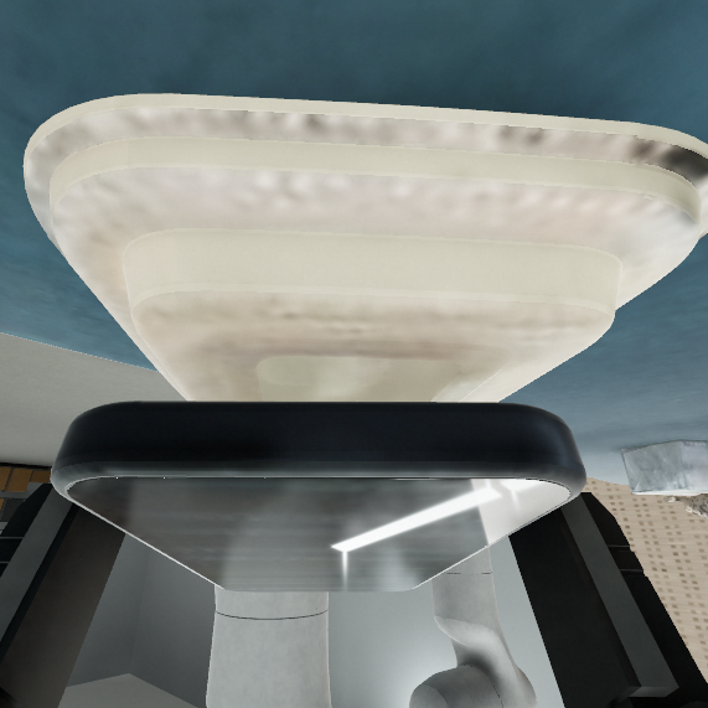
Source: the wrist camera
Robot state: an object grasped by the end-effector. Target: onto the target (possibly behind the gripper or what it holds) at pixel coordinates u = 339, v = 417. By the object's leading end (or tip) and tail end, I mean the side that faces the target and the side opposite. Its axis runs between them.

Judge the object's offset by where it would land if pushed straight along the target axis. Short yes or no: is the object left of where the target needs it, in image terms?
Yes
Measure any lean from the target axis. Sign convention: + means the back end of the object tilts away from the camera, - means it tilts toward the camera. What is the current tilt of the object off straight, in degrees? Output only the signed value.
-11
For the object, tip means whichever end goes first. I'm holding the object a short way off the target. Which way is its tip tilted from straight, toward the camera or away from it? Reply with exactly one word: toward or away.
away
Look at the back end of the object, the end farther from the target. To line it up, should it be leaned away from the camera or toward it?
Away
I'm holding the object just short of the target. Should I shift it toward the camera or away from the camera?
I should shift it toward the camera.
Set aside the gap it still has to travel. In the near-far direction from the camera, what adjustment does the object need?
Move it nearer the camera.
